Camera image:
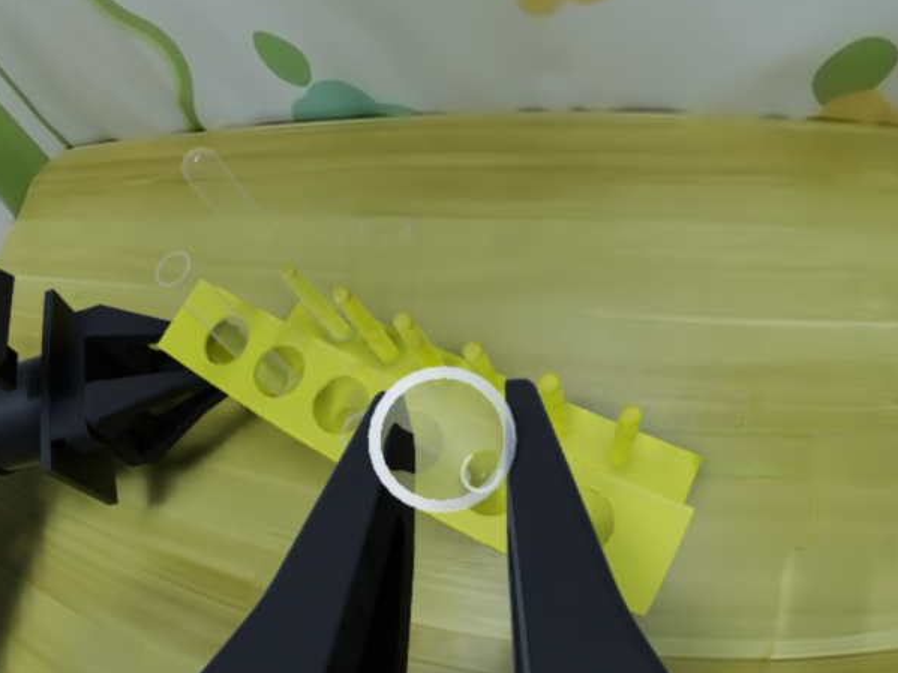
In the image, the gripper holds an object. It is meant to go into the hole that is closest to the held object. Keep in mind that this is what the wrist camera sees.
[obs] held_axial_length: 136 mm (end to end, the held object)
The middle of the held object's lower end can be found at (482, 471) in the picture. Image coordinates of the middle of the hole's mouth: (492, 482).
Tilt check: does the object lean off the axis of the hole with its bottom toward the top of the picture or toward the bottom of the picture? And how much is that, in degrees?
up, 10°
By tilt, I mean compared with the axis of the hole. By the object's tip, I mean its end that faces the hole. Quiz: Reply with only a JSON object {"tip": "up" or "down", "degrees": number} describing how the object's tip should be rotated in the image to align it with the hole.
{"tip": "down", "degrees": 10}
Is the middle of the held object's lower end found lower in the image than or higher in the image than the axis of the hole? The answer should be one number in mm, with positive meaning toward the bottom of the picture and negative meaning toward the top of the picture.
-2.1
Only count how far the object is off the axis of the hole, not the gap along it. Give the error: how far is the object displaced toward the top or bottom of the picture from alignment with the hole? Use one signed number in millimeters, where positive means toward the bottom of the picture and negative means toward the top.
-2.1 mm
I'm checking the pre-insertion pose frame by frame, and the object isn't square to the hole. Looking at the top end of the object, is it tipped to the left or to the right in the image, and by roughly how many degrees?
To the right, about 7°
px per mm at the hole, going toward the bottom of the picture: 2.9
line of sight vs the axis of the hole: 13°
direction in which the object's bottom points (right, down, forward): [0.13, 0.35, 0.93]
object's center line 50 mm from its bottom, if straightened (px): (450, 431)
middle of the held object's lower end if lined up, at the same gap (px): (487, 477)
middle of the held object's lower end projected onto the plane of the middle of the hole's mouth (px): (487, 476)
